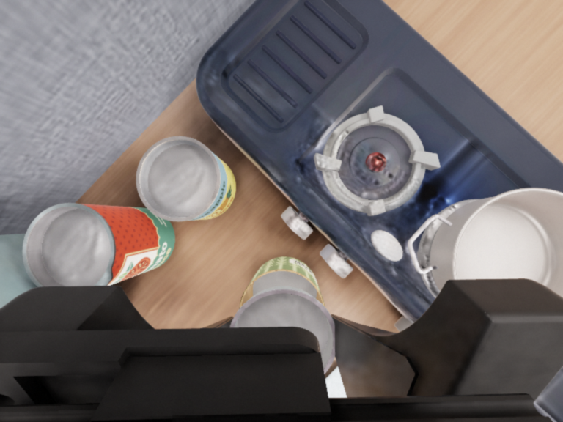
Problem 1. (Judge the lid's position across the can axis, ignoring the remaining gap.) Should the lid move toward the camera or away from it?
toward

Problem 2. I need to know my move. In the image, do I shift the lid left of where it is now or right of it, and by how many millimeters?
Left of it, 1.3 mm

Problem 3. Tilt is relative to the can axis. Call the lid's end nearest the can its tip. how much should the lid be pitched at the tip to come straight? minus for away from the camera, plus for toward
-6°

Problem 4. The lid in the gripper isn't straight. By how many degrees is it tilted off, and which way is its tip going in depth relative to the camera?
6°, tip toward the camera

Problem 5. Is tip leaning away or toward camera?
toward

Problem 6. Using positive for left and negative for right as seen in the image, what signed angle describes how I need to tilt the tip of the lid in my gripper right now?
-4°

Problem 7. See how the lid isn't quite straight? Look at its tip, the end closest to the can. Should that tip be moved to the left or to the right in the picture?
Right

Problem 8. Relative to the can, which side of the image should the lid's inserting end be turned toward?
Right
